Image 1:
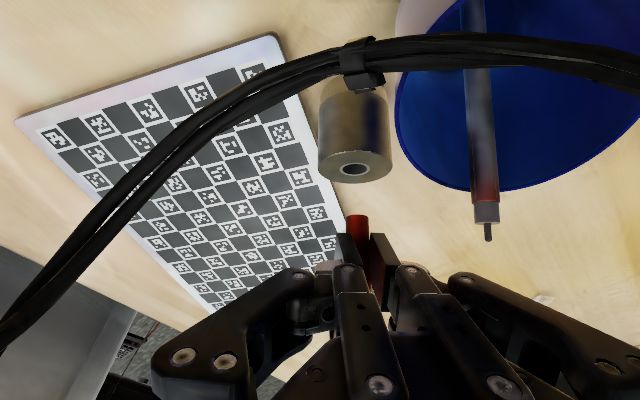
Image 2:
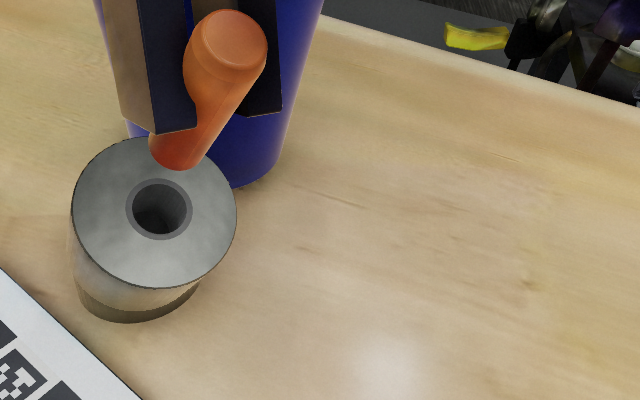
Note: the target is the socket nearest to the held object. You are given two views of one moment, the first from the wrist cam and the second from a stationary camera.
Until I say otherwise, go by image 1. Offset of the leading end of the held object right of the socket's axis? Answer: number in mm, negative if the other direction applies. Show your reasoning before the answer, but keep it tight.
Leading end at (356,217), socket at (354,169)
Gap along the axis ≈ 30.3 mm
Pushed straight in, it lands at (355,165)
Its miss has a component of 0.9 px right
Scale that way ≈ 1.77 px/mm
Offset = 0.9 / 1.77 = 0.5 mm
Final answer: +0.5

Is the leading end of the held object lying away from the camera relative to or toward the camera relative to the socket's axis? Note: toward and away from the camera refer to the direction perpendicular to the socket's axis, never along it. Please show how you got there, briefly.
Image 1: leading end at (356,217), socket at (354,169)
Image 2: leading end at (176,146), socket at (159,208)
Let g be the gap along the axis, d the offset away from image 1's camera, and s the offset to the right in image 1
s ≈ 0.5 mm
In image 1 it looks 25.3 mm out along the axis: 0.9 g + 0.43 d = 25.3
In image 2 it looks -3.7 mm across the axis (right is positive): 0.83 d + 0.56 s = -3.7
Solving: g = 30.4 mm, d = -4.8 mm
Final answer: toward

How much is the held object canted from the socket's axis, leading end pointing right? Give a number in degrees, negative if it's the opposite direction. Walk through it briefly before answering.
Leading end at (356,217)
10 mm back along its center line: (357,235)
If it were straight, that would be at (357,235)
The difference has a component of 0.0 px left
At about 1.93 px/mm, that's 0.0 / 1.93 = 0.0 mm
Its back end leans asin(0.0 / 10) = 0° that way
Final answer: 0

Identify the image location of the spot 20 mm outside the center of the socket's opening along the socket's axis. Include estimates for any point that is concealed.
(355,202)

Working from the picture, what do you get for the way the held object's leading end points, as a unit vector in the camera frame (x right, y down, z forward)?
[0.01, -0.94, 0.33]

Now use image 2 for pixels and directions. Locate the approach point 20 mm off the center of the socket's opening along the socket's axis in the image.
(175,182)

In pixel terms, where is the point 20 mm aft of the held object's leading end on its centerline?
(198,104)

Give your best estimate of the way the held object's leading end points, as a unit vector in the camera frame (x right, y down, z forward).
[-0.44, 0.31, 0.84]

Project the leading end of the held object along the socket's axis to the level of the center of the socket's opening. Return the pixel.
(152,192)
